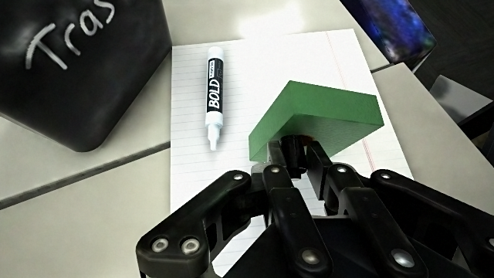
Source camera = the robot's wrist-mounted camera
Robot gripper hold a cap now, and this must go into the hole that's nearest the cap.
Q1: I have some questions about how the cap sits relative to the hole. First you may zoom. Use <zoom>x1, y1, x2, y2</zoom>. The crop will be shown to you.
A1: <zoom>220, 90, 320, 190</zoom>
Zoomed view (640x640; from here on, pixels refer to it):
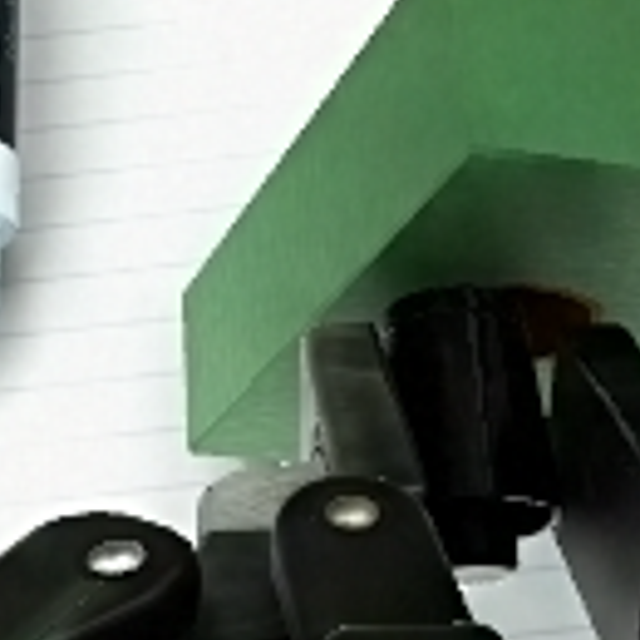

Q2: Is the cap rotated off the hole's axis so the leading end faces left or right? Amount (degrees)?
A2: right, 1°

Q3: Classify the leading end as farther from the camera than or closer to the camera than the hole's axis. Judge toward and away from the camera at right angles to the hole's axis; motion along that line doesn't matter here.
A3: closer

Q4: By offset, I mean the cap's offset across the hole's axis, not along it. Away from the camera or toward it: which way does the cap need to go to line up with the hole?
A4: away

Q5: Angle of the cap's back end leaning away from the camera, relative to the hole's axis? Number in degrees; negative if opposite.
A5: 1
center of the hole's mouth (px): [491, 331]
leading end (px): [451, 312]
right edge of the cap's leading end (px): [523, 305]
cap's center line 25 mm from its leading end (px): [472, 544]
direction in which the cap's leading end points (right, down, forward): [-0.01, -0.92, 0.40]
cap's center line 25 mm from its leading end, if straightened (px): [477, 543]
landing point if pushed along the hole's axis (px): [449, 294]
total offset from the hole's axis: 1.19 cm
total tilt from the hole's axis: 1°
